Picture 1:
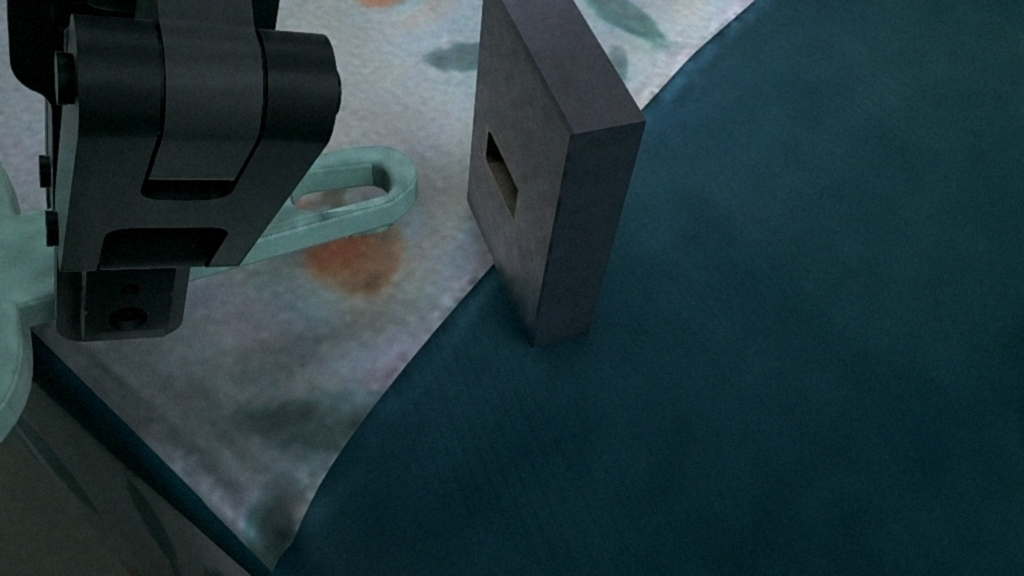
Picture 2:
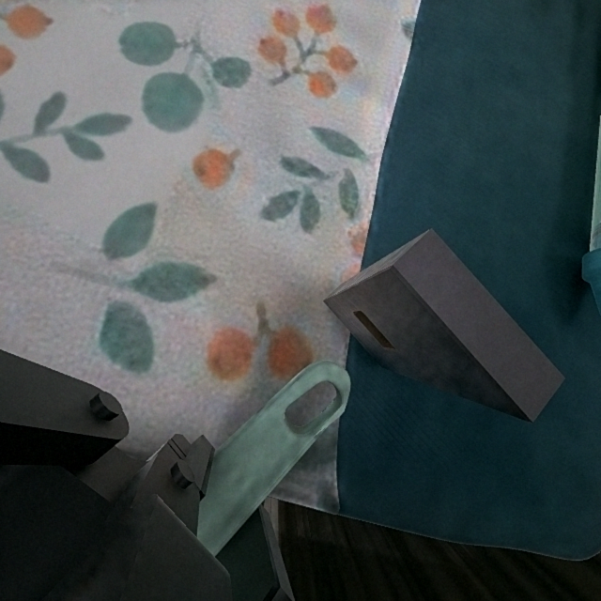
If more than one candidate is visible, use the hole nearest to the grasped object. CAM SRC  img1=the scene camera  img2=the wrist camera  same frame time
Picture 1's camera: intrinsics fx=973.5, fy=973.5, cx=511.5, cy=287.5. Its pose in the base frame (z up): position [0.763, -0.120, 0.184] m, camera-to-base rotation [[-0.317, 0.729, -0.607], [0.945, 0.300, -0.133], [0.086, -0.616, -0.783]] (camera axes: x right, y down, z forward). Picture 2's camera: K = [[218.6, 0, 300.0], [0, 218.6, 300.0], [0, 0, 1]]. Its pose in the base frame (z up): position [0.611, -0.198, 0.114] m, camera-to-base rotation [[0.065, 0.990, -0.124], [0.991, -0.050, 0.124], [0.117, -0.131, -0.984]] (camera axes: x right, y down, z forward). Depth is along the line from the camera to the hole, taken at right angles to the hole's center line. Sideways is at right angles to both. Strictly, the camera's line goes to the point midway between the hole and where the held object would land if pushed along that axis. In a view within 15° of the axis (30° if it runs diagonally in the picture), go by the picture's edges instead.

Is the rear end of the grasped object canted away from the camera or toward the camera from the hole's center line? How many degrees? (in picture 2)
away, 1.5°
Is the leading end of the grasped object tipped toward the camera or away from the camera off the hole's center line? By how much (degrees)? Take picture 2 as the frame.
toward, 1.5°
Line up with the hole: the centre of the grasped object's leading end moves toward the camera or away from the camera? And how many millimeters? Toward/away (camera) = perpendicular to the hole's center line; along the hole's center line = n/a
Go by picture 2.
away, 4.5 mm
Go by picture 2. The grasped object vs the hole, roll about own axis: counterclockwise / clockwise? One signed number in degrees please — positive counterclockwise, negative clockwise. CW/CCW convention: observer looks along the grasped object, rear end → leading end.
+0.6
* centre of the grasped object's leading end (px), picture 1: (416, 175)
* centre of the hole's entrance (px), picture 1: (501, 173)
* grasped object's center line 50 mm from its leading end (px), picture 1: (175, 228)
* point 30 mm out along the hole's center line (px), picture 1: (369, 199)
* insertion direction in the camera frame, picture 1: [0.94, -0.22, 0.27]
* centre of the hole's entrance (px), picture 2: (372, 329)
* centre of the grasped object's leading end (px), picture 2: (342, 367)
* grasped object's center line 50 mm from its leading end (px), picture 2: (235, 476)
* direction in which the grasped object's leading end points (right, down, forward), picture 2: [0.73, -0.66, 0.15]
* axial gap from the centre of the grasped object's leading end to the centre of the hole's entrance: 19.7 mm
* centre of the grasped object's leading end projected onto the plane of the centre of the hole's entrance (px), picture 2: (379, 330)
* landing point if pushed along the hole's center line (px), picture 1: (503, 159)
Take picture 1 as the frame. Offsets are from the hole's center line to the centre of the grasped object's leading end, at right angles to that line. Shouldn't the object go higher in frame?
No
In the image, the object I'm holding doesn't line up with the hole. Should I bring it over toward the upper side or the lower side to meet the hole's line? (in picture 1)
lower
